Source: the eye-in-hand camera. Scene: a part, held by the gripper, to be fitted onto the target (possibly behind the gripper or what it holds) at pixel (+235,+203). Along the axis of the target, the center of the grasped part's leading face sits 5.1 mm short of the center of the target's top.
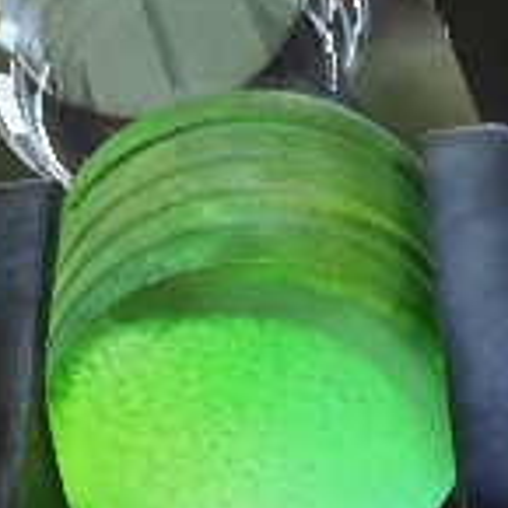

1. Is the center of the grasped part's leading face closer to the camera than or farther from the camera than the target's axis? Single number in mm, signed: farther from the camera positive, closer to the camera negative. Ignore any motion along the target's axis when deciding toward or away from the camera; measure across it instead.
0
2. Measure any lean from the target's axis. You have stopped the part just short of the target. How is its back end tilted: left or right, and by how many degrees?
Left, 12°
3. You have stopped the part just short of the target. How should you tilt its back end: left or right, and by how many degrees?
Right, 12°
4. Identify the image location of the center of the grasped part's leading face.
(252, 251)
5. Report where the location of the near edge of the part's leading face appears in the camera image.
(196, 90)
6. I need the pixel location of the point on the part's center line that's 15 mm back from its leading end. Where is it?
(253, 411)
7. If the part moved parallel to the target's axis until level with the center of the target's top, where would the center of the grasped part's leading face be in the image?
(236, 206)
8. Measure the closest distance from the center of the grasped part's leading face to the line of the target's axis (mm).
0 mm
